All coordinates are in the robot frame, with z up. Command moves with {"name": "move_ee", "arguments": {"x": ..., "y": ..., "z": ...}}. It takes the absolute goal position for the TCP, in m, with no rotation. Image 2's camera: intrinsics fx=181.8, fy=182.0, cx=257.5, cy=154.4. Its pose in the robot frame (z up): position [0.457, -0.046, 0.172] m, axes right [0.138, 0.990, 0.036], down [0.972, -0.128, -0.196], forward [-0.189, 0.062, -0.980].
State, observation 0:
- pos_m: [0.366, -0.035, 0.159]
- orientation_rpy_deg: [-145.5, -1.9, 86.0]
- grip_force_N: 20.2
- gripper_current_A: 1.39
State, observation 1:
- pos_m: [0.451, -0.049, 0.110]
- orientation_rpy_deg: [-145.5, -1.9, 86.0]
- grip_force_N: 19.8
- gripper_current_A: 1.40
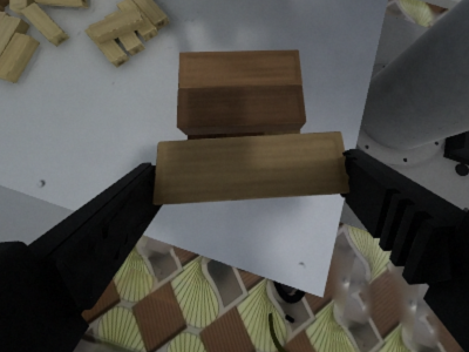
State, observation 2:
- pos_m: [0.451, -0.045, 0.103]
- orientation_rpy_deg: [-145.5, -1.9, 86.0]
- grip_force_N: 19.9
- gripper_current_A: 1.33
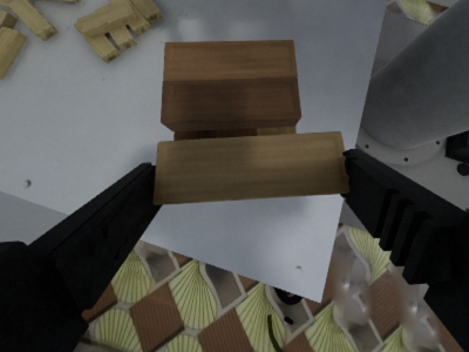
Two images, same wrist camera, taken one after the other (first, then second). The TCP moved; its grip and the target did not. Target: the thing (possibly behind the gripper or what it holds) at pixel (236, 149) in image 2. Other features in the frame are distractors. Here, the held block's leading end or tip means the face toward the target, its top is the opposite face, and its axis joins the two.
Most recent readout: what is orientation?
[-145.5, -1.9, 86.0]
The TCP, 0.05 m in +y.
{"name": "move_ee", "arguments": {"x": 0.451, "y": 0.005, "z": 0.103}}
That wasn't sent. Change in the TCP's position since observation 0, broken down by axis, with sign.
[0.085, -0.010, -0.056]
